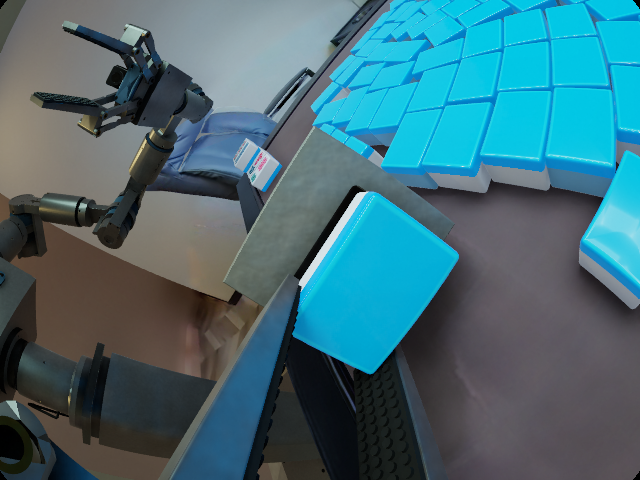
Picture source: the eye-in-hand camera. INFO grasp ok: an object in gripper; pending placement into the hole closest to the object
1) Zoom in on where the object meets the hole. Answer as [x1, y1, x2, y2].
[200, 150, 490, 440]
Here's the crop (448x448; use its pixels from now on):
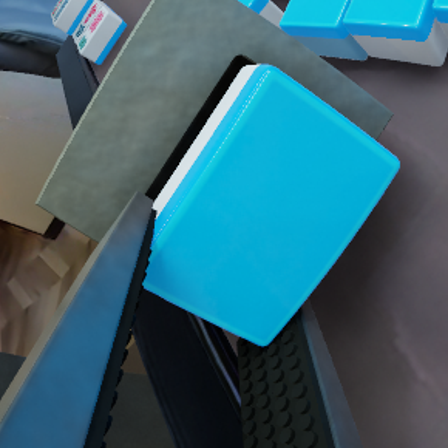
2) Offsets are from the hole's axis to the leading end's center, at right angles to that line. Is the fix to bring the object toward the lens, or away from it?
Toward the lens, 2 mm.
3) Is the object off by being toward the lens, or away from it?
Away from the lens, 2 mm.
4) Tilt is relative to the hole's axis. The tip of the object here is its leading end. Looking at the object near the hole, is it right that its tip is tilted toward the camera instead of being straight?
No
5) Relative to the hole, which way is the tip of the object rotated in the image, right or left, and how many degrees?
Left, 5 degrees
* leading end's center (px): [248, 189]
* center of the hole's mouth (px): [242, 174]
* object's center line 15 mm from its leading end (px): [260, 208]
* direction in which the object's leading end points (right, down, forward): [-0.03, -0.16, 0.99]
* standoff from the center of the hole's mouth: 7 mm
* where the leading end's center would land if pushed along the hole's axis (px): [245, 180]
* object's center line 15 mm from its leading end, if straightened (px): [256, 213]
